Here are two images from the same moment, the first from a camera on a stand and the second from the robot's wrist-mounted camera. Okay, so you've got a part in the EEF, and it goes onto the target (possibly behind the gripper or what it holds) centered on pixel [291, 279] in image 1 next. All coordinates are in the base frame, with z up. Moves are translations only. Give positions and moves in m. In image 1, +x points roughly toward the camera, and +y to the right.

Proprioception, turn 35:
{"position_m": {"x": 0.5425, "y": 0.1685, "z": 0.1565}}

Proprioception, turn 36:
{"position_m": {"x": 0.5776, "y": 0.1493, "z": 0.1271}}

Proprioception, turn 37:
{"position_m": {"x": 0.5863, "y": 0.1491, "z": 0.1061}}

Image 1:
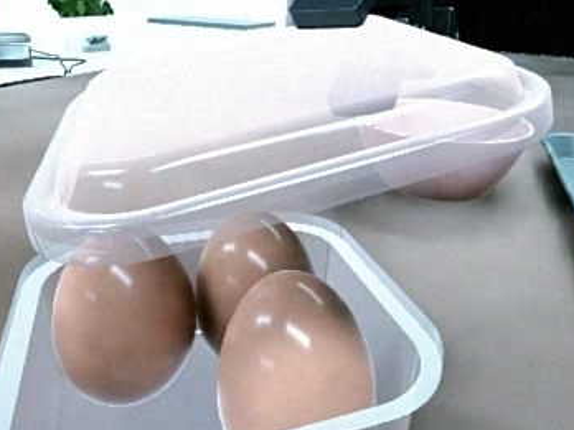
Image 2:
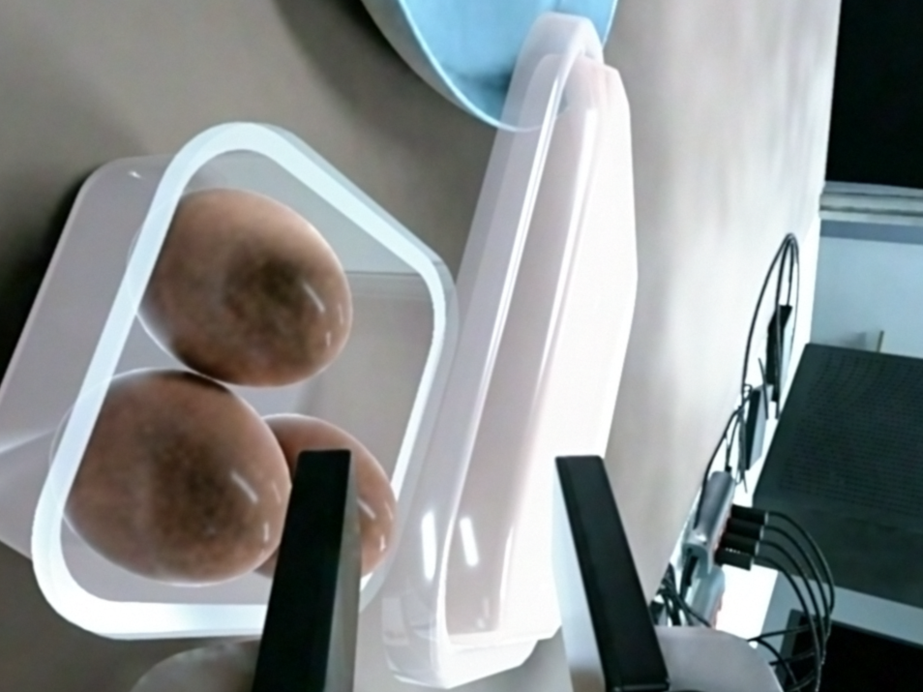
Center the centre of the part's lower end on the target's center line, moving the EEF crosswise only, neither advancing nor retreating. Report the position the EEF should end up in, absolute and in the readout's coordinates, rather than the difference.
{"x": 0.5897, "y": 0.1535, "z": 0.1061}
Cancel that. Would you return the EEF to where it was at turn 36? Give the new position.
{"x": 0.5776, "y": 0.1493, "z": 0.1271}
